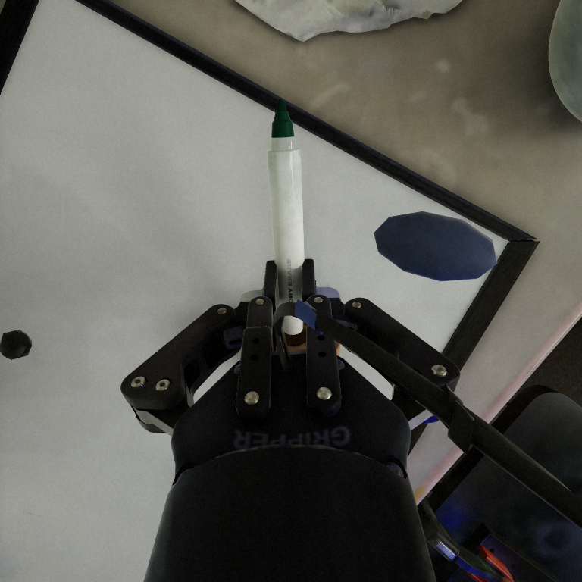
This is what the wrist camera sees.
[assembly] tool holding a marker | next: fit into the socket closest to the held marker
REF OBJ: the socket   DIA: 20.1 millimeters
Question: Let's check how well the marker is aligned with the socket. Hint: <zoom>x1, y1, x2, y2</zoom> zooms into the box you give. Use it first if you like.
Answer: <zoom>190, 210, 350, 370</zoom>
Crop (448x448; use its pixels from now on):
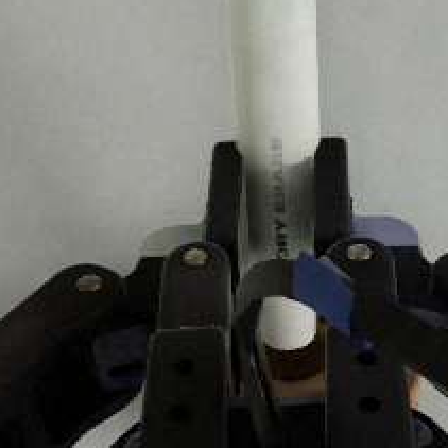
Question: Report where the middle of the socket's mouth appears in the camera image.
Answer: (290, 352)
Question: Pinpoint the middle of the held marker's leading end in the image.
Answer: (288, 335)
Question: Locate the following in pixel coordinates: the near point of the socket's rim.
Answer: (292, 381)
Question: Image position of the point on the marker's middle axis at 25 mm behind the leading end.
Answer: (283, 245)
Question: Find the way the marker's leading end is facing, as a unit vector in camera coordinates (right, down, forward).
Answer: [0.05, 0.88, 0.47]
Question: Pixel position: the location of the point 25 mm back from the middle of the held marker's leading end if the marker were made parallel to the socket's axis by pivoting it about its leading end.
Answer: (283, 251)
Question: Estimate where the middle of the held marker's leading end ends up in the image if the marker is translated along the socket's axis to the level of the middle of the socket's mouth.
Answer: (288, 342)
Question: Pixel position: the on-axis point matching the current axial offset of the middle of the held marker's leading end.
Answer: (290, 345)
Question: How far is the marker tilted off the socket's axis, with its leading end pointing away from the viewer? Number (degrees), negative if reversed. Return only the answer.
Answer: -6
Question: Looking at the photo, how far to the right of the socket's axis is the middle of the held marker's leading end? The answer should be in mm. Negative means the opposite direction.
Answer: -0.5
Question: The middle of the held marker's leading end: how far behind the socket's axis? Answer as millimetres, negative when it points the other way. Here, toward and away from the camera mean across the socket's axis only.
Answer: 3.4
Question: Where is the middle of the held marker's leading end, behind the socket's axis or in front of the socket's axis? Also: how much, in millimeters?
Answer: behind, 3.4 mm
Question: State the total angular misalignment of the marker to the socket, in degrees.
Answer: 6°
